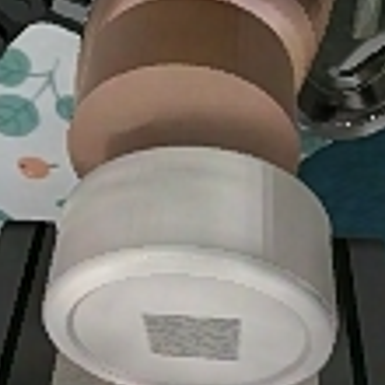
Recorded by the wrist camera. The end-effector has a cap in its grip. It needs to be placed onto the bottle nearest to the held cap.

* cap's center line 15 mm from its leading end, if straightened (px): (187, 320)
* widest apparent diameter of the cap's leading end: 269 px
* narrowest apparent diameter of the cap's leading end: 159 px
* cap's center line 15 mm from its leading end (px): (187, 322)
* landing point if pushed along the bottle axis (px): (196, 191)
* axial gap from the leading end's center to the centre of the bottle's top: 9.3 mm
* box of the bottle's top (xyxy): [67, 65, 299, 230]
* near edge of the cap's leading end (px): (203, 144)
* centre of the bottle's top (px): (181, 158)
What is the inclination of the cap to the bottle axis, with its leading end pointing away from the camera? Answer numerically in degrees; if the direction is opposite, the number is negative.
-2.0
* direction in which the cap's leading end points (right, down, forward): [0.11, -0.74, 0.67]
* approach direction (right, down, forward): [0.12, -0.71, 0.69]
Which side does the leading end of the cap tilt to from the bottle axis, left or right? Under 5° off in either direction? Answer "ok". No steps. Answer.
ok
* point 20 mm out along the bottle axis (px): (171, 261)
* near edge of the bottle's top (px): (188, 63)
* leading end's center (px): (193, 235)
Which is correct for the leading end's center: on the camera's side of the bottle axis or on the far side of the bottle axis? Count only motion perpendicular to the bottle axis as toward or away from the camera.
far side
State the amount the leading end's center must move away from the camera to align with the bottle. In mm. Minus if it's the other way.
-7.5
